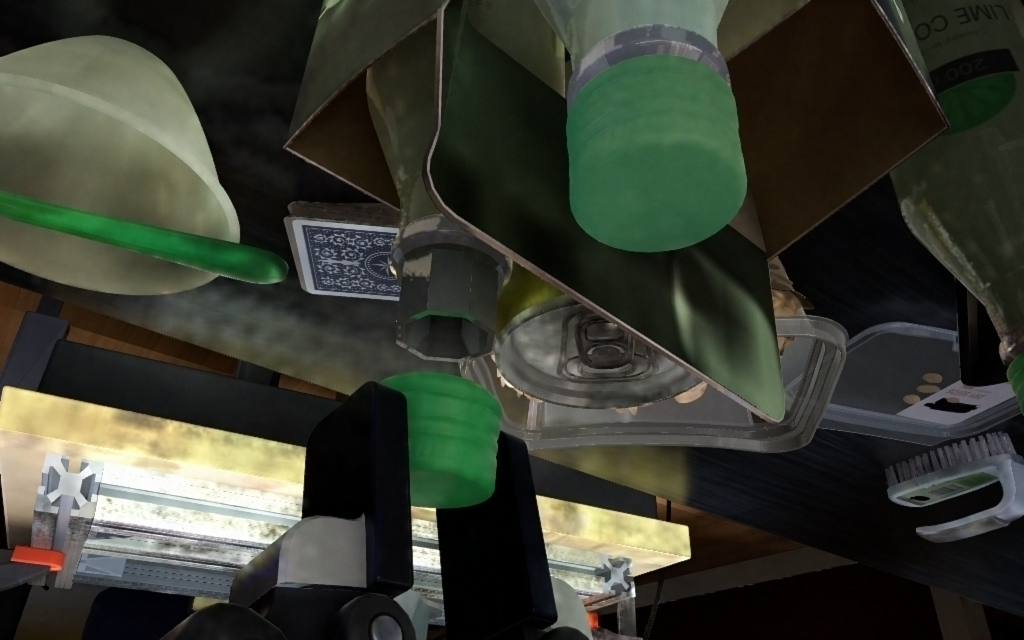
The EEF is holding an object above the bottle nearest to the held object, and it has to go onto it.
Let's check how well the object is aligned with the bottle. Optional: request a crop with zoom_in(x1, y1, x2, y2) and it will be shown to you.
zoom_in(330, 290, 620, 580)
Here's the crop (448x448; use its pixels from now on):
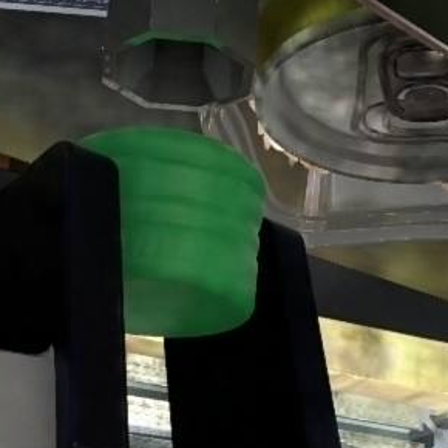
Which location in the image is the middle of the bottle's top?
(177, 74)
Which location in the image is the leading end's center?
(163, 166)
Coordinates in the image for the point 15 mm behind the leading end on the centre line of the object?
(148, 283)
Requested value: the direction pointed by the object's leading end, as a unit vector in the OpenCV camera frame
[0.07, -0.87, 0.50]
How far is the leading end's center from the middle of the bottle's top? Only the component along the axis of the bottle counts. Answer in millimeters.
12.1 mm
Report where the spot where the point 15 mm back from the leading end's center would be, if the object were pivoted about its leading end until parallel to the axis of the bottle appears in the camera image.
(152, 282)
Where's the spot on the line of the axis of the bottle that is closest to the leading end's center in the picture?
(170, 158)
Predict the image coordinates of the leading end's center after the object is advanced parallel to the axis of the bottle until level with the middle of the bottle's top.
(170, 82)
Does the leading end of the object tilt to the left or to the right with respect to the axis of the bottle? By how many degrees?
Right, 2°
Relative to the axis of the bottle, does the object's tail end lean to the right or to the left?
Left
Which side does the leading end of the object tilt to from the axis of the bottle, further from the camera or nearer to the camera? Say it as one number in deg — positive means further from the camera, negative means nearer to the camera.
-2
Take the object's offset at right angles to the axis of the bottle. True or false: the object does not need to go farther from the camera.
True
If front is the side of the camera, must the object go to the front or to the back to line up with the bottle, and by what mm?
To the front, 2.3 mm.
